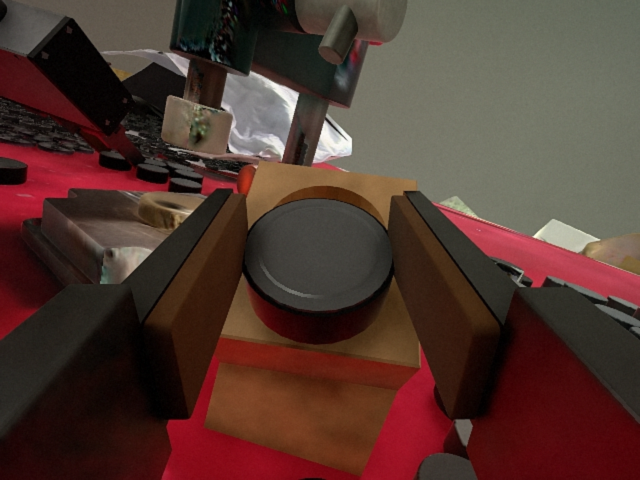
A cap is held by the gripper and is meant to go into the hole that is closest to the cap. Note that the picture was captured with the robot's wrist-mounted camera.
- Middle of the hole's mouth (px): (325, 230)
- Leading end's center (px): (317, 283)
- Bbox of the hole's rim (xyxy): [264, 185, 387, 286]
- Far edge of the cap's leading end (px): (321, 234)
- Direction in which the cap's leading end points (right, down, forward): [-0.02, 0.68, 0.74]
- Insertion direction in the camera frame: [-0.04, 0.56, 0.82]
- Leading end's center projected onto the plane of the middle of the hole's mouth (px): (316, 300)
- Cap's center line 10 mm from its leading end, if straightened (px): (318, 263)
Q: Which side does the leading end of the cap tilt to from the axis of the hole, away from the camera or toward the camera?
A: Toward
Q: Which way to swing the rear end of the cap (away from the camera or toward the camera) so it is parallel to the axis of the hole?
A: Toward
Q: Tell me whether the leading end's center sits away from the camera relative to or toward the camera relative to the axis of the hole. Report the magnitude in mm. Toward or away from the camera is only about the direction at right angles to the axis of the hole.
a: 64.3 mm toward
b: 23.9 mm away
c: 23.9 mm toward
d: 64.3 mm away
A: c
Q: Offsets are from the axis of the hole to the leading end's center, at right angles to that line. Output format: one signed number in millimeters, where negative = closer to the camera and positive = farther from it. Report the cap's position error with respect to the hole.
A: -23.9
